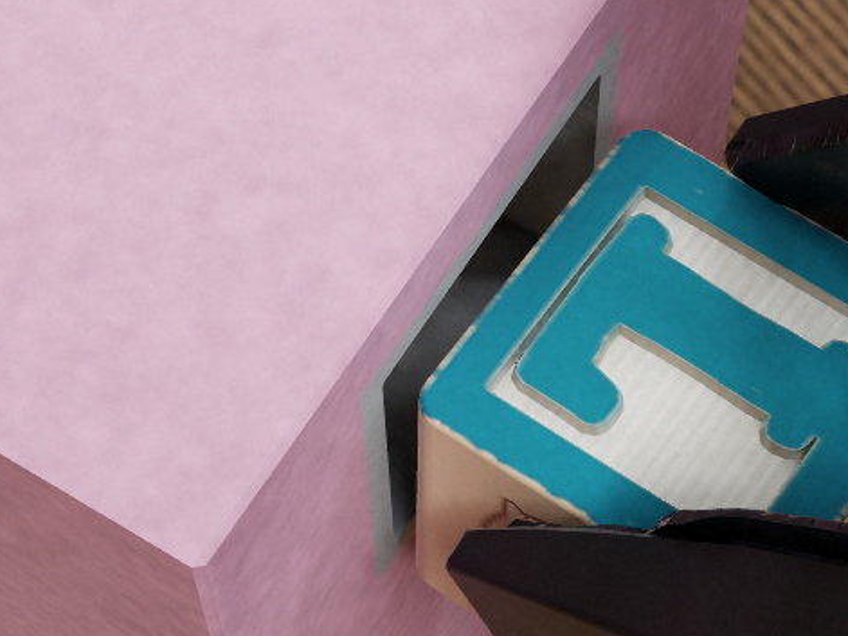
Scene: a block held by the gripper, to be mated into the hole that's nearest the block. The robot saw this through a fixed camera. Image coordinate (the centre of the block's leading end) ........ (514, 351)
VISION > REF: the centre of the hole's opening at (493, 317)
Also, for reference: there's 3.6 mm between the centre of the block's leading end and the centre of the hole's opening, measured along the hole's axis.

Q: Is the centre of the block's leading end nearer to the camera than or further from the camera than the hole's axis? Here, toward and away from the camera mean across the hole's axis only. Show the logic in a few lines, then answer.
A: Leading end at (514, 351), hole at (493, 317)
Gap along the axis ≈ 3.6 mm
Pushed straight in, it lands at (476, 330)
Its miss has a component of 9.0 px nearer to the camera
Scale that way ≈ 2.97 px/mm
Offset = 9.0 / 2.97 = 3.0 mm
Final answer: Nearer

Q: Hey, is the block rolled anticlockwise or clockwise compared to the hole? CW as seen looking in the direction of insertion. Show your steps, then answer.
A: Across its leading end, its midline runs from (405, 490) to (618, 219)
Matched to the hole, that would run from (405, 493) to (619, 215)
So it's rolled about 2° clockwise
Final answer: Clockwise

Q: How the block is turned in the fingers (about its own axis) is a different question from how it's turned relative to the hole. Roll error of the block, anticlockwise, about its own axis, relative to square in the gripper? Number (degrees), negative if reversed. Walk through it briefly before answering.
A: Across its leading end, its midline runs from (405, 490) to (618, 219)
Square in the fingers, that would run from (405, 493) to (619, 215)
So it's rolled about 2° clockwise
Final answer: -2

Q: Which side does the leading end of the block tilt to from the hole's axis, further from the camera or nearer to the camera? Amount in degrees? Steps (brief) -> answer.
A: Leading end at (514, 351)
20 mm back along its center line: (729, 484)
If it were straight, that would be at (736, 473)
The difference has a component of 0.5 px nearer to the camera
At about 1.66 px/mm, that's 0.5 / 1.66 = 0.3 mm
Its tail end leans asin(0.3 / 20) = 1° that way, so its leading end points further from the camera
Final answer: Further, 1 degree

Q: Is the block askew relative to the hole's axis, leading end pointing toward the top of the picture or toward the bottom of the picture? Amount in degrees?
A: Up, 3 degrees

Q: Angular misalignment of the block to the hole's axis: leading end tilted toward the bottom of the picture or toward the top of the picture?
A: Up
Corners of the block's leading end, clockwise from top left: (634, 116), (605, 309), (404, 567), (406, 402)
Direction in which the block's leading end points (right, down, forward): [-0.81, -0.52, 0.26]
